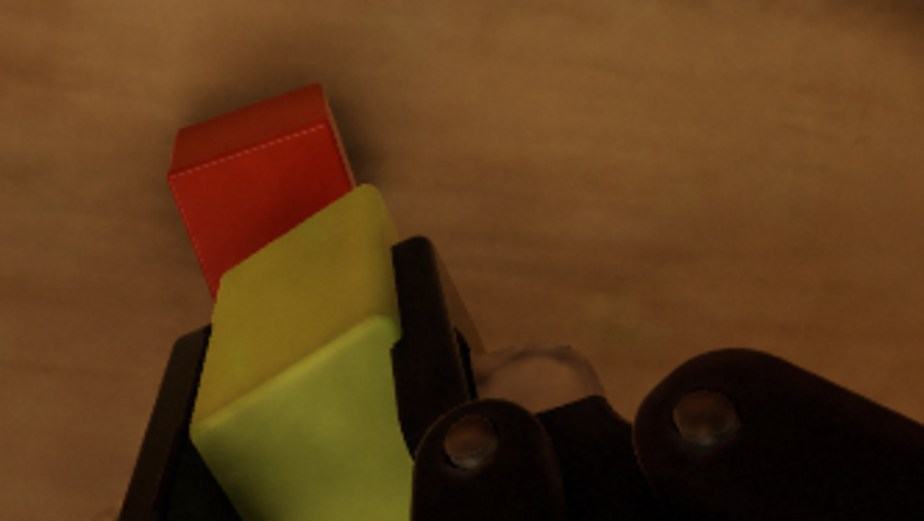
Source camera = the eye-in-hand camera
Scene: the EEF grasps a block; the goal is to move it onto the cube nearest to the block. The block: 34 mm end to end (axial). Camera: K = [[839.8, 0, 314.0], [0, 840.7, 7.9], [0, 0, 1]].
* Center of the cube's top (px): (274, 224)
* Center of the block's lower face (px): (333, 300)
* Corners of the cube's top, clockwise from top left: (162, 177), (328, 118), (382, 269), (222, 327)
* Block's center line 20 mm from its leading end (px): (334, 389)
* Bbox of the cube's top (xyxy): [162, 118, 382, 327]
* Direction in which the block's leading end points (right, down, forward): [0.01, -0.24, 0.97]
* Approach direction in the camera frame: [-0.07, -0.16, 0.98]
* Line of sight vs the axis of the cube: 24°
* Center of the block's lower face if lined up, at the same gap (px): (280, 307)
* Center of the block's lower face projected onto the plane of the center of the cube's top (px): (318, 219)

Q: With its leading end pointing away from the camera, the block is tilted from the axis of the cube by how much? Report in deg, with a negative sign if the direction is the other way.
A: -4

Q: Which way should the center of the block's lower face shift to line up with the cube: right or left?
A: Left

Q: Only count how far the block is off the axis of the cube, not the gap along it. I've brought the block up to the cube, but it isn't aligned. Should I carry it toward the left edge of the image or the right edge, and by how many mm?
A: The left edge, 8.4 mm

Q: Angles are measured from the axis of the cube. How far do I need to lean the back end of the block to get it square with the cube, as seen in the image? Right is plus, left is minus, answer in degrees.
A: 6°

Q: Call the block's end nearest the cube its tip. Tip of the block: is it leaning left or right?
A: Right.
